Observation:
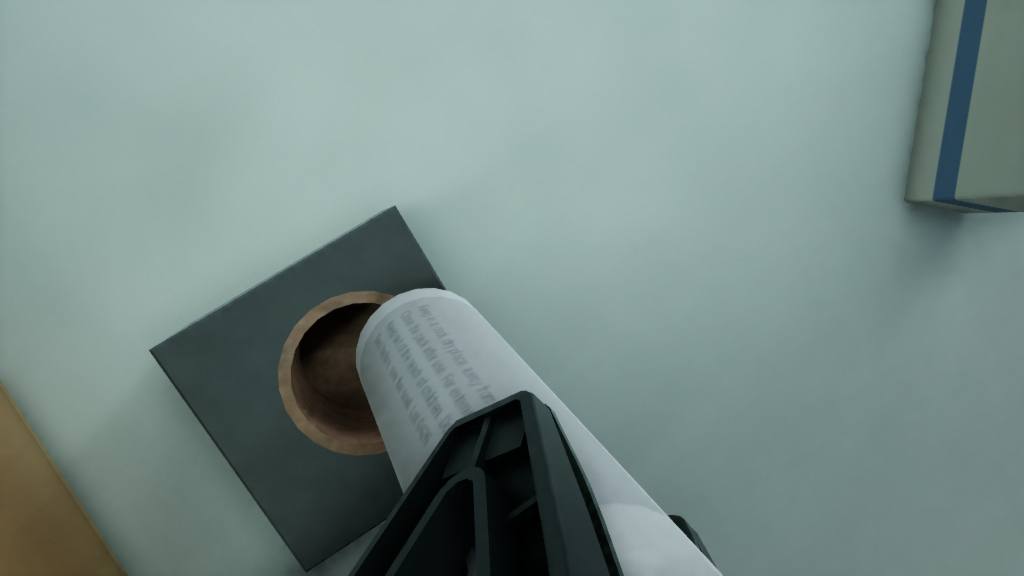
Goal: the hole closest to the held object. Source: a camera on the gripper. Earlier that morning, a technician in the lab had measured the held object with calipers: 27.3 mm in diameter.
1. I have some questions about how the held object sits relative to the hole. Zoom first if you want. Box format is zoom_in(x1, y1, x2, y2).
zoom_in(200, 70, 680, 550)
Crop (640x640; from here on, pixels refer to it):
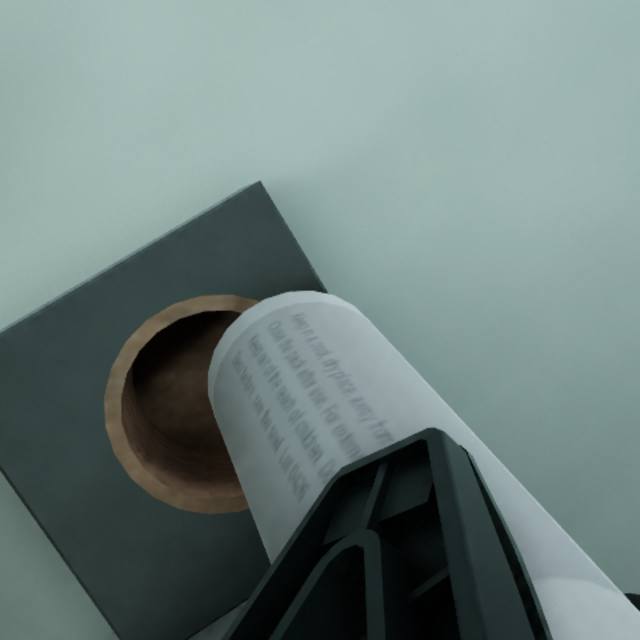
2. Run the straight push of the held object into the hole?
No. Swing the held object's rear end 7° to the left and 13° toward the top of the picture, pivoting on its leading end. Shift the held object 11.2 mm to the left and 5.9 mm toward the bottom of the picture. Then push it straight in.
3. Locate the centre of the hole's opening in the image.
(220, 405)
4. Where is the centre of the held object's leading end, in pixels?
(294, 370)
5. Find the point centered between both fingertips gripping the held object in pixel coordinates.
(497, 569)
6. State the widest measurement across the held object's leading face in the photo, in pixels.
174
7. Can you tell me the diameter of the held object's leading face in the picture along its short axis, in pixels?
155
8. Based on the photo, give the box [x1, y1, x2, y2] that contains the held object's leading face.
[208, 288, 376, 449]
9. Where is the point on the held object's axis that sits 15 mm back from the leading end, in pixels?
(319, 409)
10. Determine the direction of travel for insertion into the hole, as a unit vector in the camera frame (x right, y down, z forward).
[-0.23, -0.08, 0.97]
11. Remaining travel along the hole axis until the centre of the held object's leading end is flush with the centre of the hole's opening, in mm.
Can't tell exactly when looking along the axis: about 0 to 7 mm. A side view would settle it.
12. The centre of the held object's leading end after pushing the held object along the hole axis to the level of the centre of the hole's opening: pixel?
(291, 365)
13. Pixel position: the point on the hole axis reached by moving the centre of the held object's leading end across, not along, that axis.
(221, 411)
